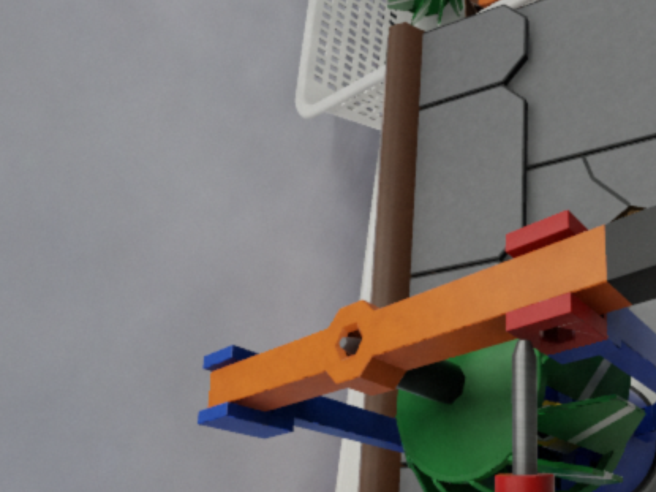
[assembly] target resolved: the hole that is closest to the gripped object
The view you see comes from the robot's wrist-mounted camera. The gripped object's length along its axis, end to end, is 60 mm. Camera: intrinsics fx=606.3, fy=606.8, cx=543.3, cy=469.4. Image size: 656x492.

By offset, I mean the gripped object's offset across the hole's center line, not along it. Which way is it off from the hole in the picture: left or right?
Left
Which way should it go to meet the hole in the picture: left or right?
Right
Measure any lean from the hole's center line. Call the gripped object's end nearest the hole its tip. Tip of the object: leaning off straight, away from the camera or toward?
Toward
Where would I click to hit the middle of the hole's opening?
(557, 335)
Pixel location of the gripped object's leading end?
(524, 340)
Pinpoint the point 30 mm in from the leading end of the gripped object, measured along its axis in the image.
(524, 466)
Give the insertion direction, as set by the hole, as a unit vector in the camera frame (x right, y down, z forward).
[-0.02, -0.98, 0.20]
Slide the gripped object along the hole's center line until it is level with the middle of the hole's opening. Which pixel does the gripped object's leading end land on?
(523, 334)
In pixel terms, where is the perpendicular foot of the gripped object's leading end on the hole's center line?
(557, 341)
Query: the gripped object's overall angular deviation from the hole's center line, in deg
13.5°
